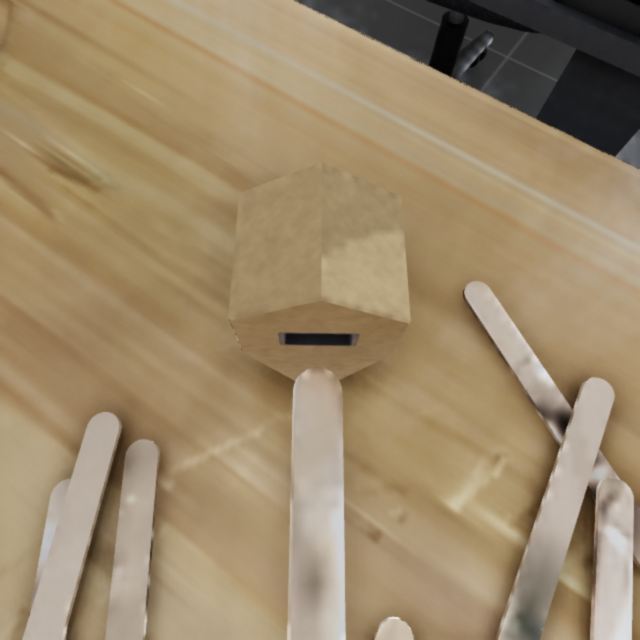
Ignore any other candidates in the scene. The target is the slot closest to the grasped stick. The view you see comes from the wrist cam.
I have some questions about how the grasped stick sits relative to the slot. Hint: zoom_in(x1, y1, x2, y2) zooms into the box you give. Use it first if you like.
zoom_in(170, 240, 470, 540)
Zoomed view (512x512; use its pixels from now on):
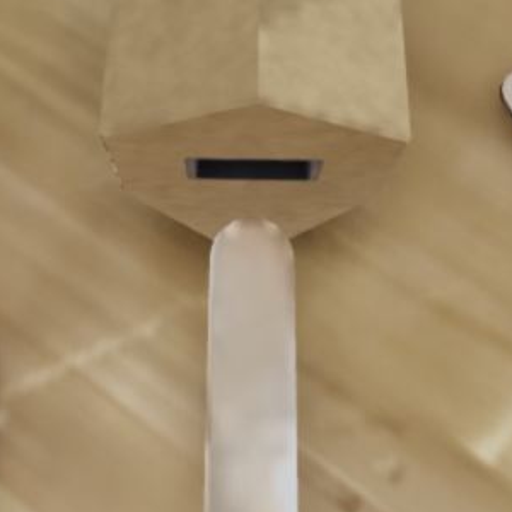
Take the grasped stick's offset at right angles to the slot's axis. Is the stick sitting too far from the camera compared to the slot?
No
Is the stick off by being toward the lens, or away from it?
Toward the lens, 7.0 mm.
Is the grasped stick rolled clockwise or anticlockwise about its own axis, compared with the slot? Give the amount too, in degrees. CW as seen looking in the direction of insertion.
20° clockwise
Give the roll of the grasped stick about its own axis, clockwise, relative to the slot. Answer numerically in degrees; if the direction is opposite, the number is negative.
20
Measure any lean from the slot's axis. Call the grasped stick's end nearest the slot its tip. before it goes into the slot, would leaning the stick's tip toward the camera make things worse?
yes
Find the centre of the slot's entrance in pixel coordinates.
(253, 169)
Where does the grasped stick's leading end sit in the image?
(252, 218)
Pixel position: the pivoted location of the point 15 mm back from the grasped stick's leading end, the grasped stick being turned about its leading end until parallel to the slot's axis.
(251, 351)
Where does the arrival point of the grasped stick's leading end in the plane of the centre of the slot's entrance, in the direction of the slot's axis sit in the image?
(253, 150)
